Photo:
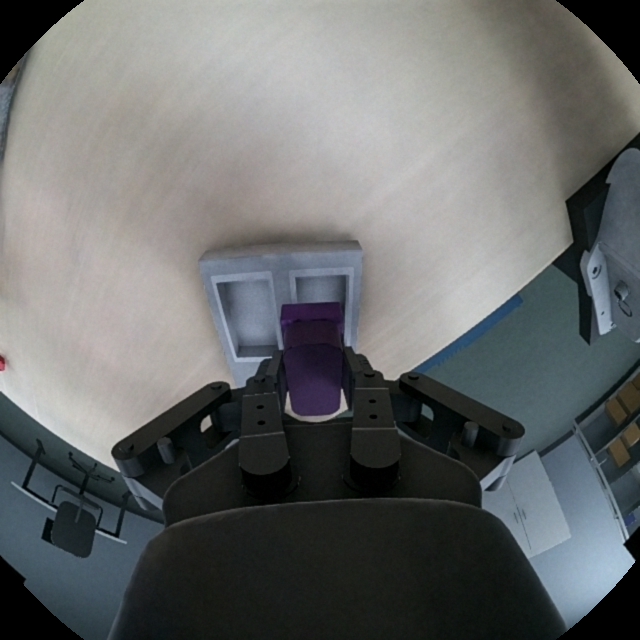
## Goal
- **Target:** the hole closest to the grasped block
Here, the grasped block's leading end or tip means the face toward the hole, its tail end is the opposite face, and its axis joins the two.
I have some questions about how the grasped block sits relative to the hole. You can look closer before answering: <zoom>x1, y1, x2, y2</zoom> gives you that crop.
<zoom>190, 190, 390, 390</zoom>
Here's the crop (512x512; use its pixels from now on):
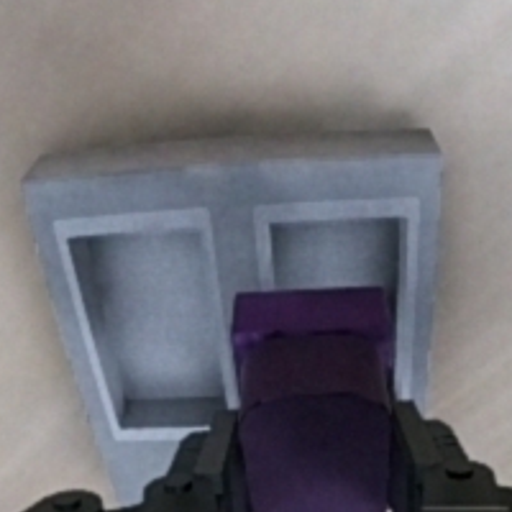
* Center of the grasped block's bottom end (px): (313, 396)
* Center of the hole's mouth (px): (339, 330)
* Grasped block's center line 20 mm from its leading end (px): (316, 459)
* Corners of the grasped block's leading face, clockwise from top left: (234, 290), (384, 284), (376, 478), (258, 484)
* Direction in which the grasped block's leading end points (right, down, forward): [-0.06, -0.61, 0.79]
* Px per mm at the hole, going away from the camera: 3.1
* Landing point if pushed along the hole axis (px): (311, 340)
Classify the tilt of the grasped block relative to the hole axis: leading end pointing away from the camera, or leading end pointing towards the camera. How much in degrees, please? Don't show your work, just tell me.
1 deg towards
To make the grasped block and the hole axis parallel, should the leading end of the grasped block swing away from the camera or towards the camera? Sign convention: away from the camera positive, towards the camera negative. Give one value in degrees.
1
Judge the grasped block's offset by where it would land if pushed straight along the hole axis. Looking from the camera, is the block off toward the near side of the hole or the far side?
Far side
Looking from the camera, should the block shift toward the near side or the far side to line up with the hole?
Near side
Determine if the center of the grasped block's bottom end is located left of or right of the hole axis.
Left
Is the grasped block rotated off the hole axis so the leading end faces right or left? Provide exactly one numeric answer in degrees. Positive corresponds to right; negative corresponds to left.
0
